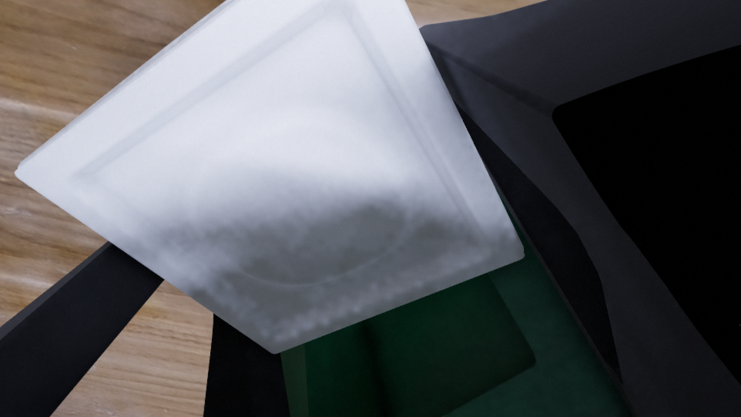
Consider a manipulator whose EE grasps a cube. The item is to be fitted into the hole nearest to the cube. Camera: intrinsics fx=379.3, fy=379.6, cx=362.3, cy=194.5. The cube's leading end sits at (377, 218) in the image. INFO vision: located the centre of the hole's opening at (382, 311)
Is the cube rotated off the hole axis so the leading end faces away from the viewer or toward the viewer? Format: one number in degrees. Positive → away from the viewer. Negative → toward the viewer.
+2
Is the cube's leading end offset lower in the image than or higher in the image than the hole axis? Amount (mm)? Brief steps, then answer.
Leading end at (377, 218), hole at (382, 311)
Gap along the axis ≈ 15.1 mm
Pushed straight in, it lands at (414, 247)
Its miss has a component of 71.3 px toward the top of the picture
Scale that way ≈ 3.97 px/mm
Offset = 71.3 / 3.97 = 18.0 mm
Answer: higher, 18.0 mm
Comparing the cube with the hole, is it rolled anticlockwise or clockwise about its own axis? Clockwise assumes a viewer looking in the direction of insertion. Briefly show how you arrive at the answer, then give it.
Across its leading end, its midline runs from (288, 260) to (483, 168)
Matched to the hole, that would run from (288, 269) to (478, 160)
So it's rolled about 7° clockwise
Answer: clockwise
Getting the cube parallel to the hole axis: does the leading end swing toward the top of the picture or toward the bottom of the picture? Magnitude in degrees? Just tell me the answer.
up, 11°
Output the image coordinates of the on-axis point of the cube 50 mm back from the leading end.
(230, 28)
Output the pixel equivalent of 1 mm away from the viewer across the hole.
2.9
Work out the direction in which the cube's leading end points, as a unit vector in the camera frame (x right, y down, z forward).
[0.51, 0.67, 0.54]
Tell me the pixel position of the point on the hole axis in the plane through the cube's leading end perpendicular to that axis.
(340, 287)
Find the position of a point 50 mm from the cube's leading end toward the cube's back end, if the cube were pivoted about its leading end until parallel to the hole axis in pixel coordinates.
(188, 69)
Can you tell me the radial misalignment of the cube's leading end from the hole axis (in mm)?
18.2 mm
